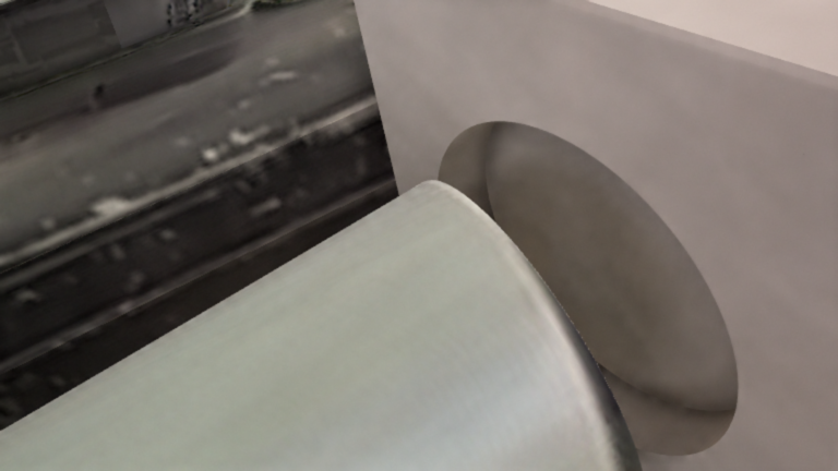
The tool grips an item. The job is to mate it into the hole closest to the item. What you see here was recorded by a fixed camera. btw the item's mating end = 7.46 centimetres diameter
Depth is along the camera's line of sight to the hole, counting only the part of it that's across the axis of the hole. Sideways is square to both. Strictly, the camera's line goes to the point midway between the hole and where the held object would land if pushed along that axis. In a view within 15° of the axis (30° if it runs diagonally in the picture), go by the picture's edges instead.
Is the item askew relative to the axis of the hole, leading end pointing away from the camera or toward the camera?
Toward
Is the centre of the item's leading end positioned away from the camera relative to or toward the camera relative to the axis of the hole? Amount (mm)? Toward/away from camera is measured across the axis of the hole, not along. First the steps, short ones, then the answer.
Leading end at (521, 346), hole at (566, 295)
Gap along the axis ≈ 11.5 mm
Pushed straight in, it lands at (561, 313)
Its miss has a component of 15.6 px away from the camera
Scale that way ≈ 2.5 px/mm
Offset = 15.6 / 2.5 = 6.2 mm
So: Away, 6.2 mm
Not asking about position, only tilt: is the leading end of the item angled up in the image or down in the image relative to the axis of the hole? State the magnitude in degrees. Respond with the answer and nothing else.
Down, 6°
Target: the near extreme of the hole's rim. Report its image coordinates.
(661, 217)
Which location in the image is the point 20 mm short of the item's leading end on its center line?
(435, 403)
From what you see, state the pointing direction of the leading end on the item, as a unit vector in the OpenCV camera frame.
[0.83, -0.50, 0.22]
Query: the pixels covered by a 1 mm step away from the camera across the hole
2.6
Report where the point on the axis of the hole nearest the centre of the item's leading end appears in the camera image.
(525, 329)
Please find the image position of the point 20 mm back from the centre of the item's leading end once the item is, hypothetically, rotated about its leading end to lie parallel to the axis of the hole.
(444, 409)
